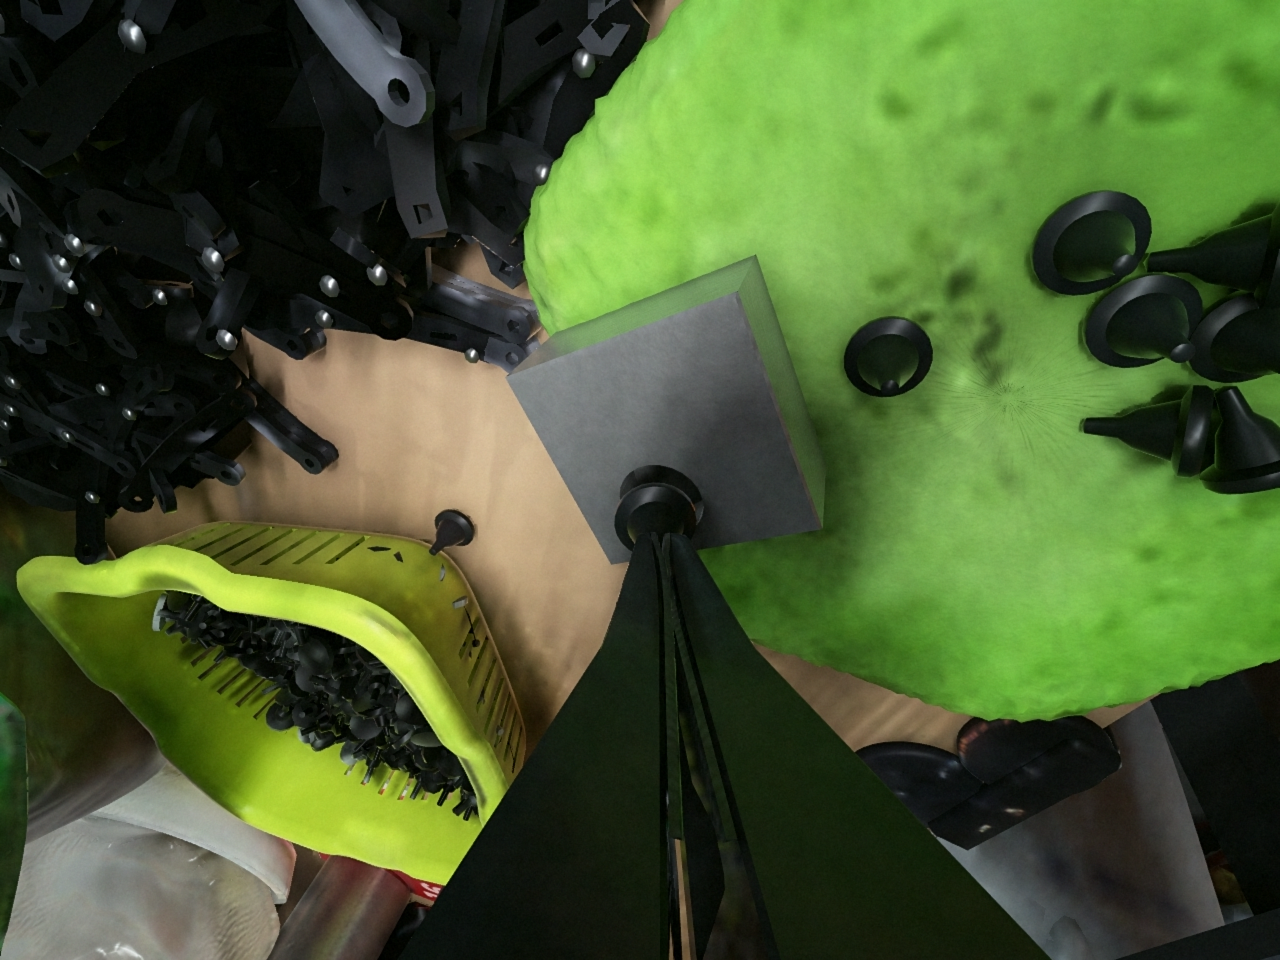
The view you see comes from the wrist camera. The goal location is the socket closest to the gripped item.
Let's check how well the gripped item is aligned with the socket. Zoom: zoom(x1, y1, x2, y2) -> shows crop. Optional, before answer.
zoom(580, 390, 750, 560)
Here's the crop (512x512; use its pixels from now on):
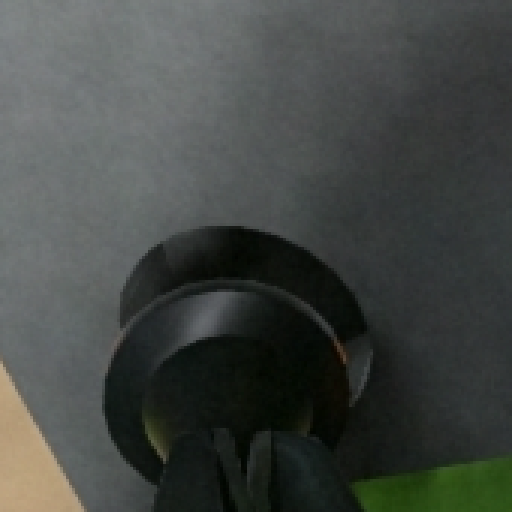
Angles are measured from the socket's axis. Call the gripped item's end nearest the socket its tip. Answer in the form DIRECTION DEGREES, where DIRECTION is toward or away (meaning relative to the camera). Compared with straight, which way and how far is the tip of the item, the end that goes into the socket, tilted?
away 12.8
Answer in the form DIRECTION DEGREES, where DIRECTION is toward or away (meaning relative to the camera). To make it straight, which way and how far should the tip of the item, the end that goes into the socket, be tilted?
toward 12.8
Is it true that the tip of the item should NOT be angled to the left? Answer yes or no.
yes
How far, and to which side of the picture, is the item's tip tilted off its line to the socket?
12.9° to the left
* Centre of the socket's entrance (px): x=243, y=336
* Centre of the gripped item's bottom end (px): x=226, y=380
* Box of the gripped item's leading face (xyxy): [104, 271, 347, 482]
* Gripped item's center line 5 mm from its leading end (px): x=228, y=420
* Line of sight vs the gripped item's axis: 30.1 deg
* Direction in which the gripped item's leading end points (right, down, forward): [0.00, -0.45, 0.89]
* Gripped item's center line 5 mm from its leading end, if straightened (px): x=205, y=427
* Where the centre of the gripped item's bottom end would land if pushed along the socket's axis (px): x=243, y=339
